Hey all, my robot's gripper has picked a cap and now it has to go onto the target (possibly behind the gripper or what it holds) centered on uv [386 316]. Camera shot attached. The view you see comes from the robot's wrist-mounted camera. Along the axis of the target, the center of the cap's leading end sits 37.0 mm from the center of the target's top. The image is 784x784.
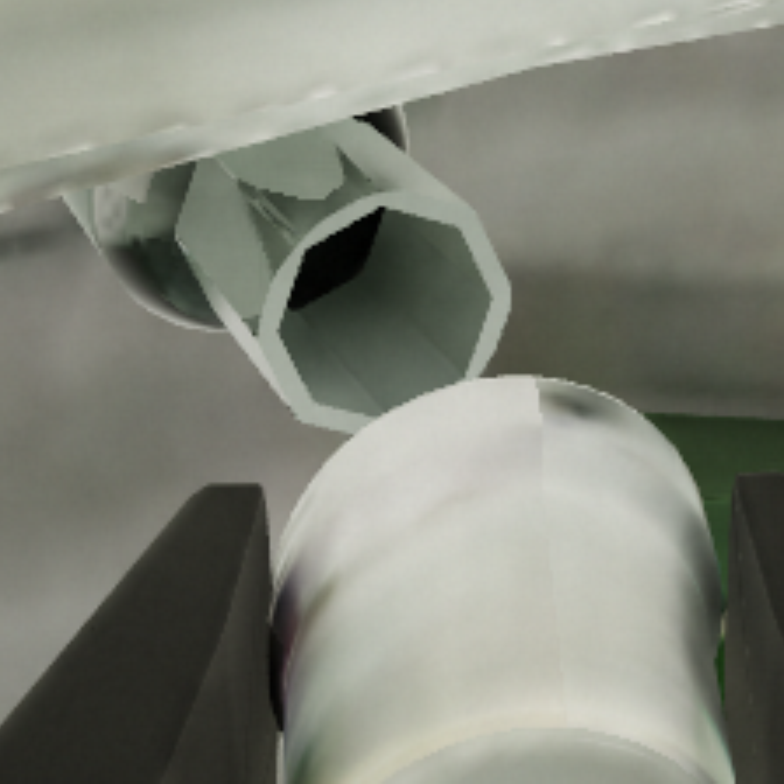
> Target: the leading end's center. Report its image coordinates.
(488, 566)

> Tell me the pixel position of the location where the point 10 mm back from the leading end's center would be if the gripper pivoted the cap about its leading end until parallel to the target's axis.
(560, 656)

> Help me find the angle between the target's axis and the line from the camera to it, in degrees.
25 degrees

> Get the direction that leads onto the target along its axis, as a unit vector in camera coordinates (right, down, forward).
[-0.33, -0.17, 0.93]

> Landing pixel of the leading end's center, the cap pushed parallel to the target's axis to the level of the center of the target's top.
(297, 327)

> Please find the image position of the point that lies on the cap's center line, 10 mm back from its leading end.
(496, 669)

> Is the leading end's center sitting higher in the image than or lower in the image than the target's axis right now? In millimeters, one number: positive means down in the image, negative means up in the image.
0

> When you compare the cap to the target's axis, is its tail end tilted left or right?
left

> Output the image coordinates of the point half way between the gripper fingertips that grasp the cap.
(499, 579)

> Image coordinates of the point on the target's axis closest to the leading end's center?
(599, 548)

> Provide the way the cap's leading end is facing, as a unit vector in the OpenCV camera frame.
[-0.03, -0.22, 0.97]
